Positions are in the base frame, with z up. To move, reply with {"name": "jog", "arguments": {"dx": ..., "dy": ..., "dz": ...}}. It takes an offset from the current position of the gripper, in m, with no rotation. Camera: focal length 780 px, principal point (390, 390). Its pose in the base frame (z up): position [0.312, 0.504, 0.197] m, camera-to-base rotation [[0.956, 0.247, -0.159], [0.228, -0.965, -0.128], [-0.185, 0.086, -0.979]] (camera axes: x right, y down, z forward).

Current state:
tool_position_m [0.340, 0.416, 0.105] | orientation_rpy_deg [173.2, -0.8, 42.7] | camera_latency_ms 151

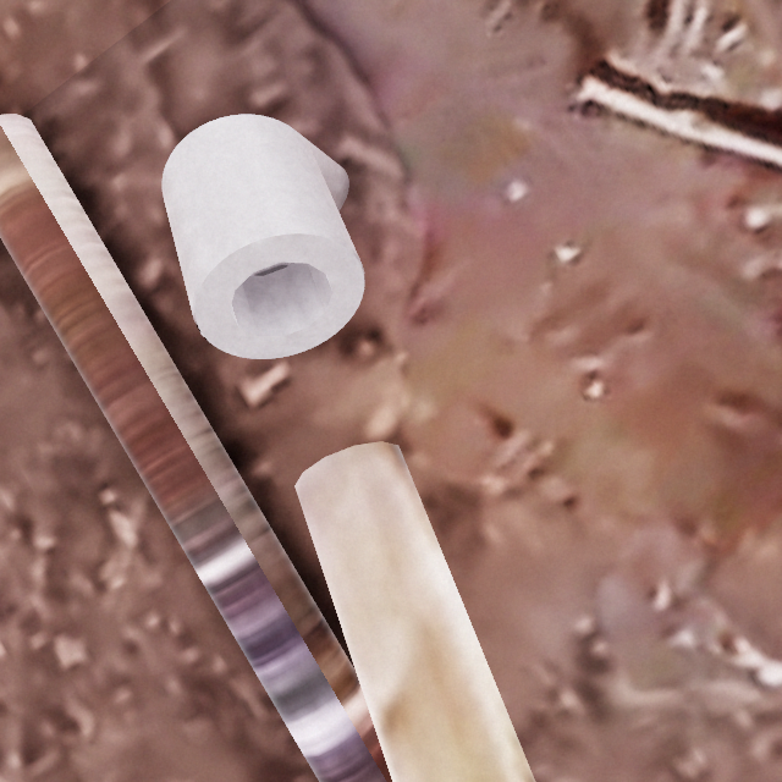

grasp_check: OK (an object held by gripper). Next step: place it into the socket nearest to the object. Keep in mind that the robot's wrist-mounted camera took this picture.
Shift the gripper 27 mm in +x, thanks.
{"name": "jog", "arguments": {"dx": 0.027, "dy": 0.000, "dz": 0.000}}
